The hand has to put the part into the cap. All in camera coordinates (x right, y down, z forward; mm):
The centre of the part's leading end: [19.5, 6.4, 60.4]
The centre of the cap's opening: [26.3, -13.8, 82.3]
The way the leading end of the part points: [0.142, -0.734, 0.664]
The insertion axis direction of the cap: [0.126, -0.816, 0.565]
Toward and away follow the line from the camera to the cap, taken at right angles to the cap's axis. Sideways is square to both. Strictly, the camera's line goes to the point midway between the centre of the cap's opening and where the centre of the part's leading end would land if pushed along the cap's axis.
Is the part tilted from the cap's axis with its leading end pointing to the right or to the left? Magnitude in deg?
Left, 1°
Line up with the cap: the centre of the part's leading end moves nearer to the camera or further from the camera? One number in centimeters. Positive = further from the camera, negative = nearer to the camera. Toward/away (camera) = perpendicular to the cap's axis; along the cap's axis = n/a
0.71
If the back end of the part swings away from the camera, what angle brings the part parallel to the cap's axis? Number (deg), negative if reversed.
7
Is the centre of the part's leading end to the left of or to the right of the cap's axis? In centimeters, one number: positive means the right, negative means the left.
-0.10
